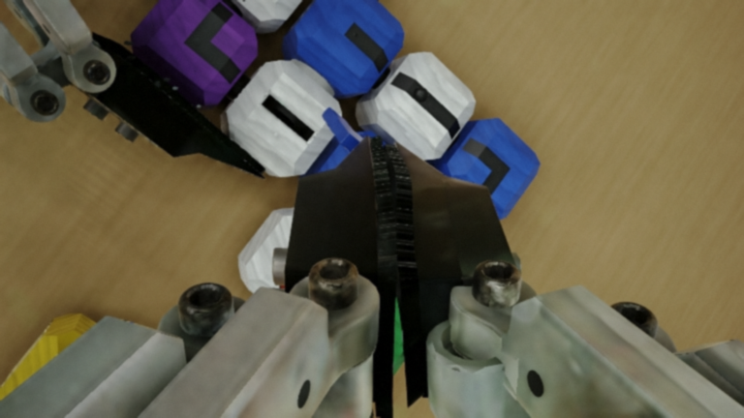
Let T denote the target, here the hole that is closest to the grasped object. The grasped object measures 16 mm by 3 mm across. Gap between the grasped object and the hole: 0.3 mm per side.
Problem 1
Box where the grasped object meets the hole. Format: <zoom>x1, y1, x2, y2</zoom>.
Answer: <zoom>220, 50, 380, 210</zoom>
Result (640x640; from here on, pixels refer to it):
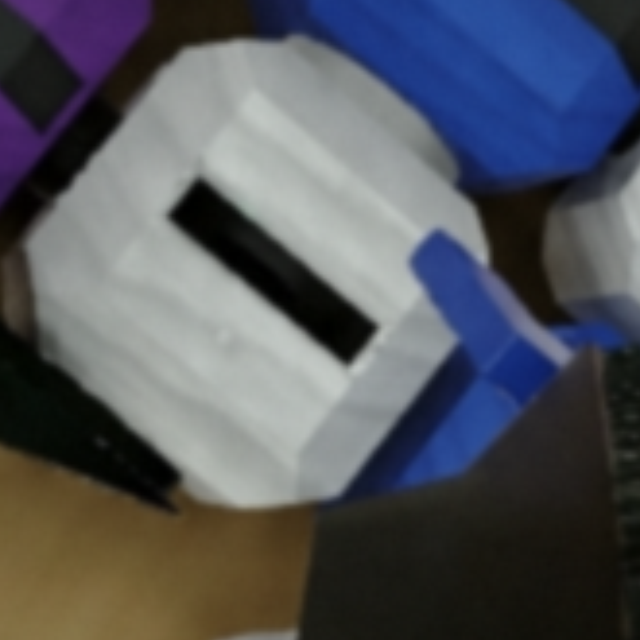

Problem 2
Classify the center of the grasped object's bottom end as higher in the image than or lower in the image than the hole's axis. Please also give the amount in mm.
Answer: 3.8 mm lower

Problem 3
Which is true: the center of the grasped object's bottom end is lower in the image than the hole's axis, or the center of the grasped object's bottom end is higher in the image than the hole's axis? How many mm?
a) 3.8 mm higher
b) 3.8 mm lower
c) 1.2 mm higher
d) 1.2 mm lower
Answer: b

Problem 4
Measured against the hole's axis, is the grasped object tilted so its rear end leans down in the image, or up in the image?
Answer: down

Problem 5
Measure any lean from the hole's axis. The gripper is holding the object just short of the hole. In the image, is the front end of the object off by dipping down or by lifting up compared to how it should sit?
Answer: up

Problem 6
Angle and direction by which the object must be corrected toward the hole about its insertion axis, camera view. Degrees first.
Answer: 2° clockwise

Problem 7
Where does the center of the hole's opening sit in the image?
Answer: (275, 272)

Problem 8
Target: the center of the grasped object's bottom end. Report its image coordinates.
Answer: (507, 310)

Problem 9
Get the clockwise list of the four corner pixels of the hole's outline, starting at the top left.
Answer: (200, 174), (381, 326), (349, 368), (166, 216)

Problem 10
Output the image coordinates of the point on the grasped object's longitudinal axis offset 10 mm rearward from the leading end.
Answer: (548, 364)

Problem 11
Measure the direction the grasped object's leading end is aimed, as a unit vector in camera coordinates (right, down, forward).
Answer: [-0.27, -0.42, 0.86]

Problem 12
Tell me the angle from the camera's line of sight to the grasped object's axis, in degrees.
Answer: 23

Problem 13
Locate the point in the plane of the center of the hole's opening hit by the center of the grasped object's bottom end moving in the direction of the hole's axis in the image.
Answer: (384, 326)

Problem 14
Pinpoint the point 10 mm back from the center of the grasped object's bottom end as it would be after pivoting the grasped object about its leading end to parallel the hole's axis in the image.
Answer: (557, 303)
